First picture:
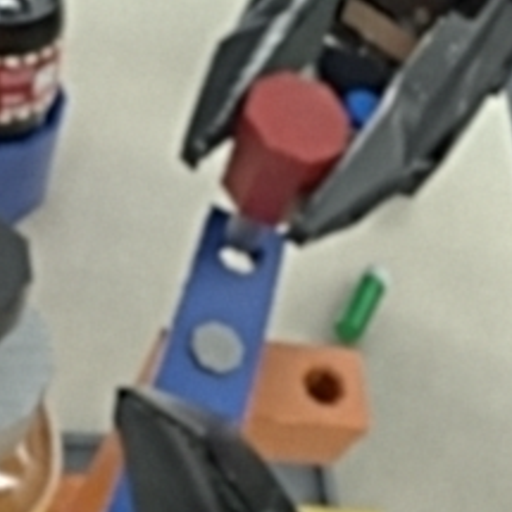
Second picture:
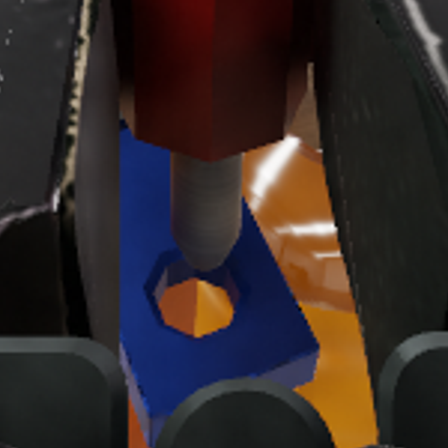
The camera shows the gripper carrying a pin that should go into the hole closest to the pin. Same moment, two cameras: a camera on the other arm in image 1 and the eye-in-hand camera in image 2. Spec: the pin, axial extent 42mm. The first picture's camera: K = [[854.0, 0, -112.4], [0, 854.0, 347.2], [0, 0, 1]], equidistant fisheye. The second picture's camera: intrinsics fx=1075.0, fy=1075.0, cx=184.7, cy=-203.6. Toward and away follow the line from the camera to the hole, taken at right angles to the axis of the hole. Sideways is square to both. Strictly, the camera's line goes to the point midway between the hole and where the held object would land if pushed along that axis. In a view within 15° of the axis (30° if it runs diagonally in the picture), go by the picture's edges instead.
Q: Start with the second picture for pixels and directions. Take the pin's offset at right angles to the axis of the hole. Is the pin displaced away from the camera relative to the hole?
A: Yes
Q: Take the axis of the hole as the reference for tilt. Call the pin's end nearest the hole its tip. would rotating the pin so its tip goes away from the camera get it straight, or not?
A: yes
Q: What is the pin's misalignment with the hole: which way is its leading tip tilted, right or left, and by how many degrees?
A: Right, 2 degrees
